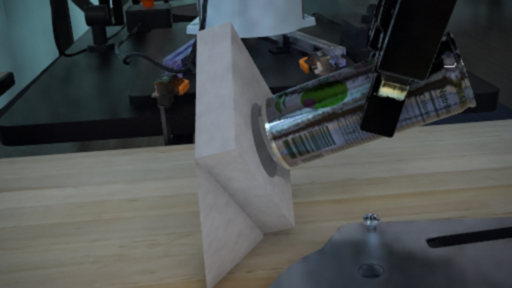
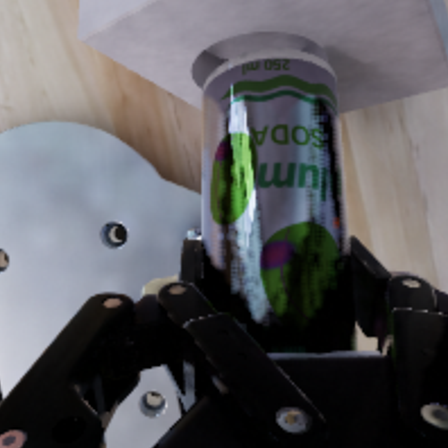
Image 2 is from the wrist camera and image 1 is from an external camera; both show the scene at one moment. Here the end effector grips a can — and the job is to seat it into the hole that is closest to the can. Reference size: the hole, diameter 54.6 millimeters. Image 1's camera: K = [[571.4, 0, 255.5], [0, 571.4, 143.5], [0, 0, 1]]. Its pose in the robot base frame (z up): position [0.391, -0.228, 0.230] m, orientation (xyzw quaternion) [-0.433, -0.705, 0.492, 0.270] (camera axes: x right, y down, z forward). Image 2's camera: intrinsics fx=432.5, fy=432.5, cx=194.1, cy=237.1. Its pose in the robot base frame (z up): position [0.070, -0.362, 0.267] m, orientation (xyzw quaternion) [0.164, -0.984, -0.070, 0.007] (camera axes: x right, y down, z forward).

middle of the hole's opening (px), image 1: (264, 140)
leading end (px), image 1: (271, 135)
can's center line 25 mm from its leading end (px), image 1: (303, 124)
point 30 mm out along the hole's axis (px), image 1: (305, 130)
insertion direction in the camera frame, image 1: [-0.94, 0.23, 0.27]
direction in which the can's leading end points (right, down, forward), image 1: [-0.90, 0.32, 0.30]
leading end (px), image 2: (267, 82)
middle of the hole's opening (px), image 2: (258, 71)
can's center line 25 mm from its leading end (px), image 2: (269, 139)
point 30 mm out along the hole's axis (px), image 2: (259, 142)
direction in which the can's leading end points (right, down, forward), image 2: [0.01, -0.97, 0.23]
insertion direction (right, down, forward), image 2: [0.00, -0.99, 0.13]
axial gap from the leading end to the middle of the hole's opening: 0.5 cm
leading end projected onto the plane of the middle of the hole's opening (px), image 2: (267, 71)
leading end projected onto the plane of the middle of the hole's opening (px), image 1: (265, 137)
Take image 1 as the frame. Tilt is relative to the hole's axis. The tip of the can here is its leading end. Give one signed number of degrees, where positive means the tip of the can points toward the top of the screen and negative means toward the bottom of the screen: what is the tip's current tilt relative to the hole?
-5.4
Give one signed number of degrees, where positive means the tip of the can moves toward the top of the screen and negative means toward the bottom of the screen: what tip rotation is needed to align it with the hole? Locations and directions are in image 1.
5.4
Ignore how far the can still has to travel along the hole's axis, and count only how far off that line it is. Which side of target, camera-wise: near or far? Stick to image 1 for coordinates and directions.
Far.
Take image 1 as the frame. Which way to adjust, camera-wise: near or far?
Near.
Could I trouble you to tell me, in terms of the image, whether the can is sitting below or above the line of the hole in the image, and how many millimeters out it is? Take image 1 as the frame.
Above, 2 mm
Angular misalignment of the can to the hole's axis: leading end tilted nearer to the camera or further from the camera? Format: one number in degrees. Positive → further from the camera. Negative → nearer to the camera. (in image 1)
1.9
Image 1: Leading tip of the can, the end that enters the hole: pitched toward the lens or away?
Away
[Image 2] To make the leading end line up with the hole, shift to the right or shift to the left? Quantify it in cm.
0.4 cm left
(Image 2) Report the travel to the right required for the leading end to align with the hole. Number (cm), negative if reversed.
-0.4
